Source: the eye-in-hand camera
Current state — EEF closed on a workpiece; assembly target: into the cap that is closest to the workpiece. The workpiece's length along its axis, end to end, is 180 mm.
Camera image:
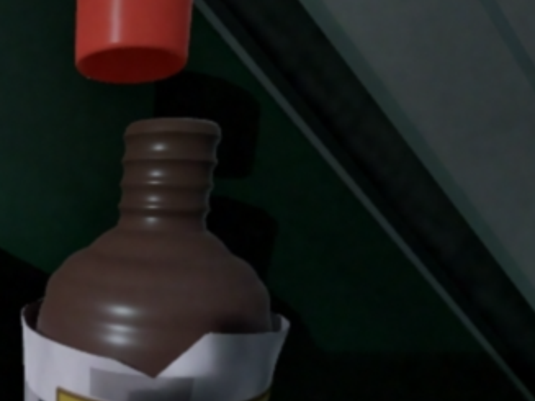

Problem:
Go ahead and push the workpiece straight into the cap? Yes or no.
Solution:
No. Tilt the workpiece's tail end 2 deg towards the camera, pivoting on its leading end. Shift the workpiece 12 mm left and 4 mm away from the camera. Then guide it straight in.
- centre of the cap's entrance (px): (130, 67)
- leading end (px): (172, 125)
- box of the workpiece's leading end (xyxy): [125, 116, 221, 132]
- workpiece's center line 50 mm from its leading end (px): (149, 321)
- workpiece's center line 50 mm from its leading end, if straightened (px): (154, 322)
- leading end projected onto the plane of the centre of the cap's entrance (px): (178, 59)
